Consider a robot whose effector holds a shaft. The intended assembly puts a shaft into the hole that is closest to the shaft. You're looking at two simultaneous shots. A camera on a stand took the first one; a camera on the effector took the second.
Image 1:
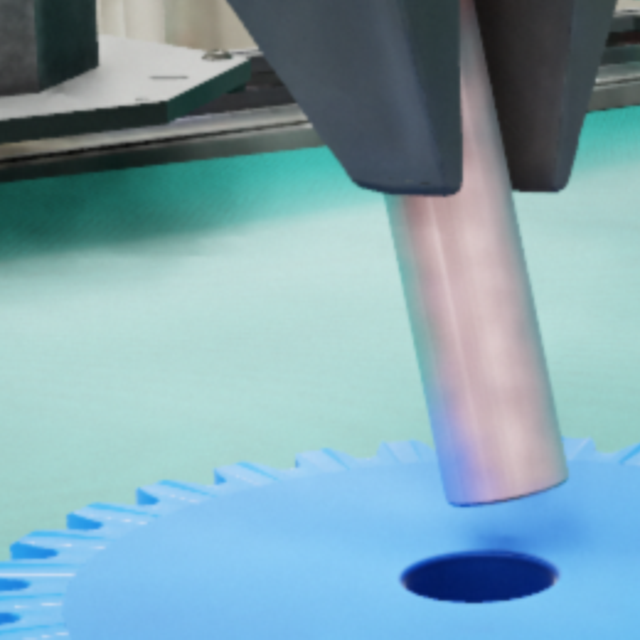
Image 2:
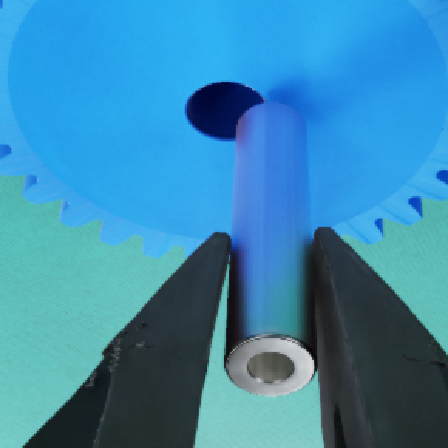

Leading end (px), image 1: (508, 491)
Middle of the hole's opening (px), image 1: (479, 575)
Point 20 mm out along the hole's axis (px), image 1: (474, 365)
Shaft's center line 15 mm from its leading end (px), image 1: (477, 338)
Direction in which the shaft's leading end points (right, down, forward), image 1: [0.20, 0.98, 0.03]
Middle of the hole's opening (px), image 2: (227, 112)
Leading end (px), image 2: (271, 130)
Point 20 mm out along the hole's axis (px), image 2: (221, 201)
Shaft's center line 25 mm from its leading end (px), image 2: (271, 225)
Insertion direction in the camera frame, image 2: [0.04, -0.80, 0.60]
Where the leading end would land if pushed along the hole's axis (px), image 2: (272, 106)
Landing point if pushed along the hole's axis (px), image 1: (509, 548)
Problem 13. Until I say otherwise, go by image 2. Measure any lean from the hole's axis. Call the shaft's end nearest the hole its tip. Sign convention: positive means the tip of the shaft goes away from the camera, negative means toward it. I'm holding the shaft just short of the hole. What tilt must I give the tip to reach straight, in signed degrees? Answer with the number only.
-12
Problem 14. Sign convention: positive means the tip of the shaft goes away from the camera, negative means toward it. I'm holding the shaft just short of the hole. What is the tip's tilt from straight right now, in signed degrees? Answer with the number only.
12
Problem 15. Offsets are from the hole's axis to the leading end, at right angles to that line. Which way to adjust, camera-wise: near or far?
Far.
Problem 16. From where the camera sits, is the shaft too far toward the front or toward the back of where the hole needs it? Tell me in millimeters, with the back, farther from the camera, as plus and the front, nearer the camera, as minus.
-2.0 mm
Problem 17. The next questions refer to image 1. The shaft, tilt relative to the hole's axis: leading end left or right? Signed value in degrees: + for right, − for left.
10
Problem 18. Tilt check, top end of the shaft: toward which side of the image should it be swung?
Right
